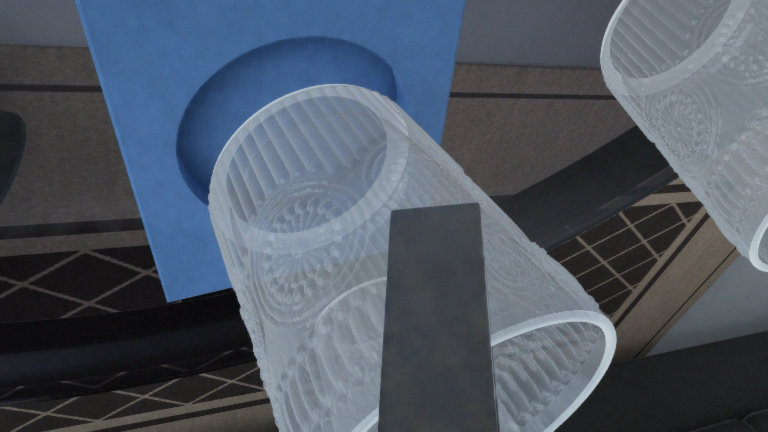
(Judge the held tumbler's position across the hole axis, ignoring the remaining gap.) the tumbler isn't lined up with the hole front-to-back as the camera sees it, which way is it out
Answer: back, away from the camera
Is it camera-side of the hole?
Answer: No.
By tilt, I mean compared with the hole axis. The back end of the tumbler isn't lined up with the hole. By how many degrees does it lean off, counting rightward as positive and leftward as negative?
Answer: +7°
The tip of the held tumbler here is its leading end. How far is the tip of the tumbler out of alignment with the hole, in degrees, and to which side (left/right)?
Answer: 7 degrees, left
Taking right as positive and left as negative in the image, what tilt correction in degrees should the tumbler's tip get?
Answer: 7°
